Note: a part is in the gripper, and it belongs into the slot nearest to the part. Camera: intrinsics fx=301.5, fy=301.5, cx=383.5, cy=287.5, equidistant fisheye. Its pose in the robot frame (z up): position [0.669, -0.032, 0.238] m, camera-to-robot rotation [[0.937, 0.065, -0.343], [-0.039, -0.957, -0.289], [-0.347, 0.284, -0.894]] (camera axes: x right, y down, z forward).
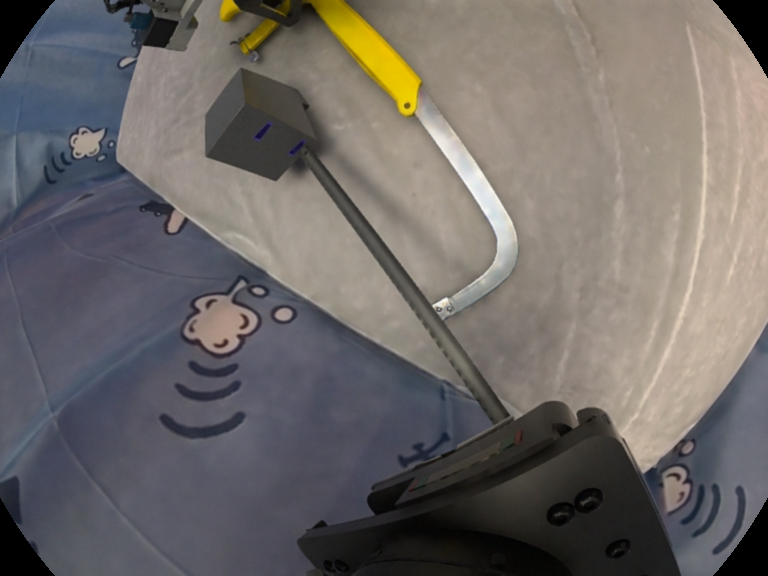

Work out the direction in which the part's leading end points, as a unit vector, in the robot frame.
[-0.67, 0.68, -0.31]
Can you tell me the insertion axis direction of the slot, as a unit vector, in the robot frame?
[-0.51, 0.78, -0.38]
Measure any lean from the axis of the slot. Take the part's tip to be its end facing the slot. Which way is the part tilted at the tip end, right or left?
Left
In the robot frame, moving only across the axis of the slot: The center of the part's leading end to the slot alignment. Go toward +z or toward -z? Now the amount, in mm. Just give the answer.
+z, 1.0 mm
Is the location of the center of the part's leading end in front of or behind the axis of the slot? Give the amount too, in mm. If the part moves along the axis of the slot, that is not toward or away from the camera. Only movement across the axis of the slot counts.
in front, 0.9 mm
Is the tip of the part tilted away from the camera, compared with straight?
Yes
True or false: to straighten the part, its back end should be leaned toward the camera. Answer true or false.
false
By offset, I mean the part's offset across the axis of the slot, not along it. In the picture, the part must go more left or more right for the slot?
More left
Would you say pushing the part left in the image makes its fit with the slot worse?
No
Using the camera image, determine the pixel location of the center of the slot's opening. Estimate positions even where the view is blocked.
(297, 148)
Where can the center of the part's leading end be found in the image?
(302, 148)
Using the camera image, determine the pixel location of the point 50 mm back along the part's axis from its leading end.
(331, 187)
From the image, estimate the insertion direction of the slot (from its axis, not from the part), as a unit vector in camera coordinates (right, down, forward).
[-0.37, -0.88, 0.29]
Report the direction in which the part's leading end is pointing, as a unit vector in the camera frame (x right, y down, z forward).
[-0.55, -0.78, 0.31]
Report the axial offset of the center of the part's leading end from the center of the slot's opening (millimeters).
3.5 mm
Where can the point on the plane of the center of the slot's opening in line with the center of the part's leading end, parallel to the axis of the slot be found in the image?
(301, 145)
